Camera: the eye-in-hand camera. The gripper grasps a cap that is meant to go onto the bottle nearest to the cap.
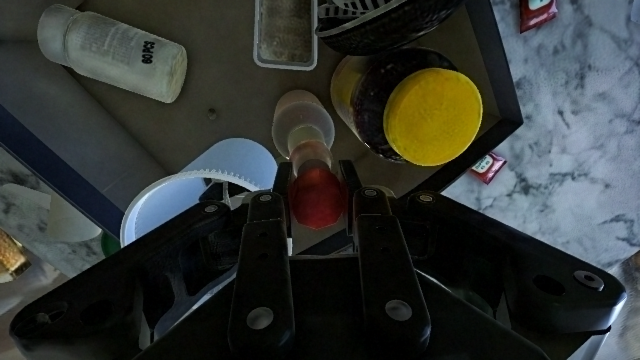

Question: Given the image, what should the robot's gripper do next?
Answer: Swing the cap's tail end 5° right and 6° towards the camera, pivoting on its leading end. Move the cap 2 mm towards the camera. Then guide it straight on.
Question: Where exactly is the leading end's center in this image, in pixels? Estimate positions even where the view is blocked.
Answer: (316, 190)
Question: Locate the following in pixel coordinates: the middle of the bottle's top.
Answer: (314, 175)
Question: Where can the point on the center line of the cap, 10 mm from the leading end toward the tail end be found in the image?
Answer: (317, 202)
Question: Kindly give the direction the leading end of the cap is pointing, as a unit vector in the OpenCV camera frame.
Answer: [-0.05, -0.51, 0.86]
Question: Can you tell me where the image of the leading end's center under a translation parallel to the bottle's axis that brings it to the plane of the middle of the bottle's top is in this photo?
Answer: (313, 179)
